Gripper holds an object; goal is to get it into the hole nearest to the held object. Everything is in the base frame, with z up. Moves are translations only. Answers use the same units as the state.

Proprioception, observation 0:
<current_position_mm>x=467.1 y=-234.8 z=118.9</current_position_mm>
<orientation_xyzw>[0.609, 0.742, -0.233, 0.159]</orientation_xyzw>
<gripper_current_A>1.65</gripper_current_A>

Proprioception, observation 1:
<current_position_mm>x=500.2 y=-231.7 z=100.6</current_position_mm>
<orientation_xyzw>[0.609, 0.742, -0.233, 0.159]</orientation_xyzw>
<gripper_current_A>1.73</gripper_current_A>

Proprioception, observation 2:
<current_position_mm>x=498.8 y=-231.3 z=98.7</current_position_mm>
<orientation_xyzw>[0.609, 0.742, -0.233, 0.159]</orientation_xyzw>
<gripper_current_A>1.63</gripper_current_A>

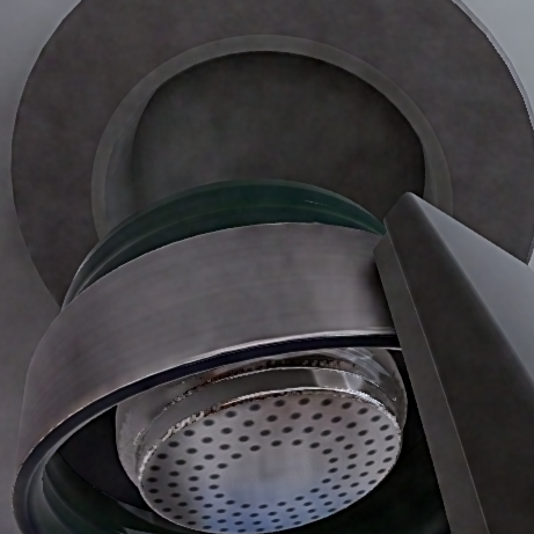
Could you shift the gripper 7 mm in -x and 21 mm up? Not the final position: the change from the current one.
x=-7.0 y=0.0 z=21.0
